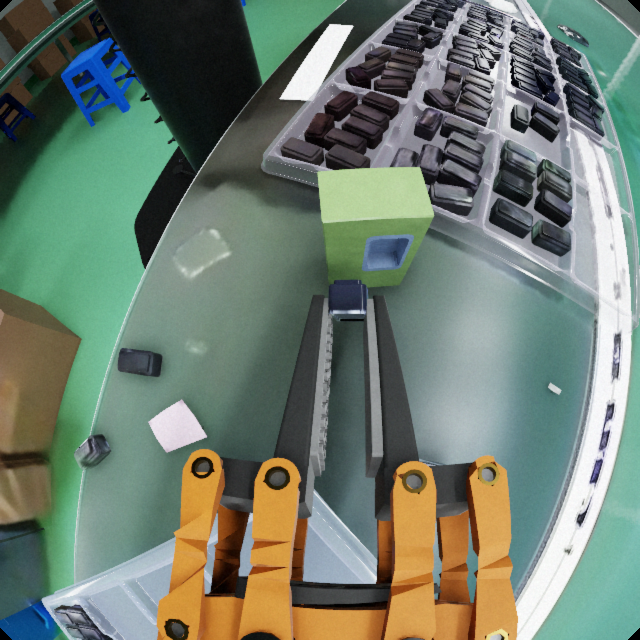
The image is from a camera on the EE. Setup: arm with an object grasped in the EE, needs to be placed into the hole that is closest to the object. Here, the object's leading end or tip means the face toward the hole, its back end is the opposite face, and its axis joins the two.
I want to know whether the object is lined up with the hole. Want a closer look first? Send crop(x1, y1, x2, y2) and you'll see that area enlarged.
crop(230, 180, 450, 400)
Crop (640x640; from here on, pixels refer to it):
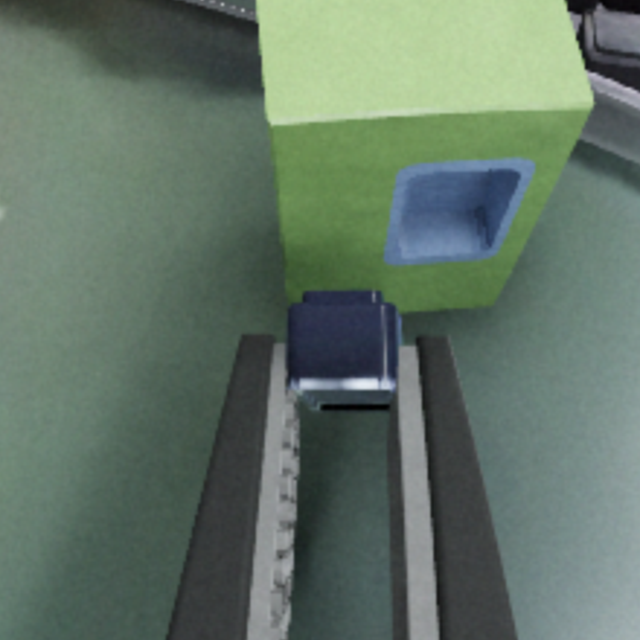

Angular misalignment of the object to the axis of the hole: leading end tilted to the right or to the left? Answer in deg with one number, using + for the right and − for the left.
7

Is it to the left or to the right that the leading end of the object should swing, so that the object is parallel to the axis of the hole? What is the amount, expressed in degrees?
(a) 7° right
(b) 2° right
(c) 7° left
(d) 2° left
c

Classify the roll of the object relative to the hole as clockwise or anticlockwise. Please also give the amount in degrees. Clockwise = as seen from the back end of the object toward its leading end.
Anticlockwise, 7°

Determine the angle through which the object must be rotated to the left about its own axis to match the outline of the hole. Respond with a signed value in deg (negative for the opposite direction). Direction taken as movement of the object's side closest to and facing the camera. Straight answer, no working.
-7

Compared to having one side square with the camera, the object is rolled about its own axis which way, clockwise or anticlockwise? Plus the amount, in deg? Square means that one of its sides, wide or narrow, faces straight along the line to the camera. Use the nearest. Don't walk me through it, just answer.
Anticlockwise, 5°

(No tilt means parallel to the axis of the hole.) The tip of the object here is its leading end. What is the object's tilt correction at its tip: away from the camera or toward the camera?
The tip needs 6° away from the camera.

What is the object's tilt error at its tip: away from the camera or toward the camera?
The tip is off by 6° toward the camera.

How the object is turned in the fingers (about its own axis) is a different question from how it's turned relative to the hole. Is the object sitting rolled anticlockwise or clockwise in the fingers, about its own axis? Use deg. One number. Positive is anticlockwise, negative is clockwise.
6
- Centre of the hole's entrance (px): (453, 217)
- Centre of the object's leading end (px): (349, 309)
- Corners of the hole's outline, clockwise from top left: (408, 174), (524, 168), (488, 252), (393, 259)
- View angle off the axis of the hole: 65°
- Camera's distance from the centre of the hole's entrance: 13.4 cm
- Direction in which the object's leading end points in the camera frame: [0.02, -0.99, 0.11]
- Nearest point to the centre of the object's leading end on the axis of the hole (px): (466, 300)
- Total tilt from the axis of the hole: 9°
